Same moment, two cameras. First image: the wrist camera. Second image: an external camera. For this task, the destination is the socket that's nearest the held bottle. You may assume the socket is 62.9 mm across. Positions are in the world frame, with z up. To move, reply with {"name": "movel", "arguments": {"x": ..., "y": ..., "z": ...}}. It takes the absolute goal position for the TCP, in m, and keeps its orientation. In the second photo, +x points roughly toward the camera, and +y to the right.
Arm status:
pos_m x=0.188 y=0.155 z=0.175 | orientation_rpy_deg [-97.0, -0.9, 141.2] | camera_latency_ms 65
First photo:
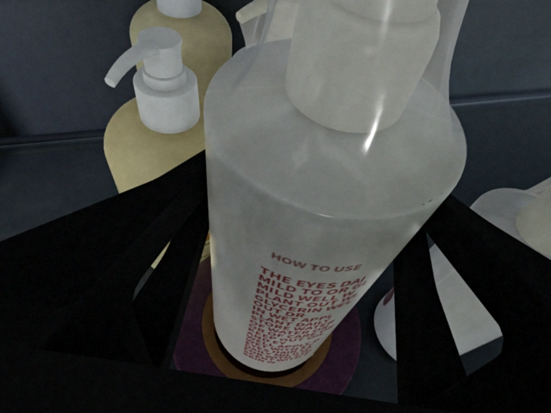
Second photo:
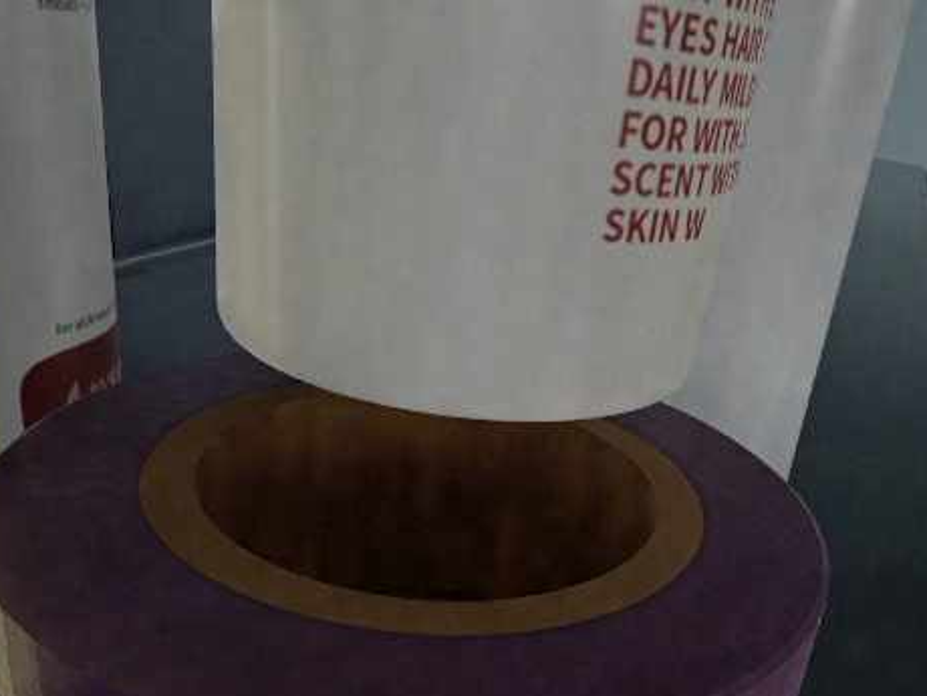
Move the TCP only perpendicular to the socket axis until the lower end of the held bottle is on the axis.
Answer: {"name": "movel", "arguments": {"x": 0.185, "y": 0.153, "z": 0.175}}

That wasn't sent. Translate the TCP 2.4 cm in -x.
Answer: {"name": "movel", "arguments": {"x": 0.164, "y": 0.155, "z": 0.175}}
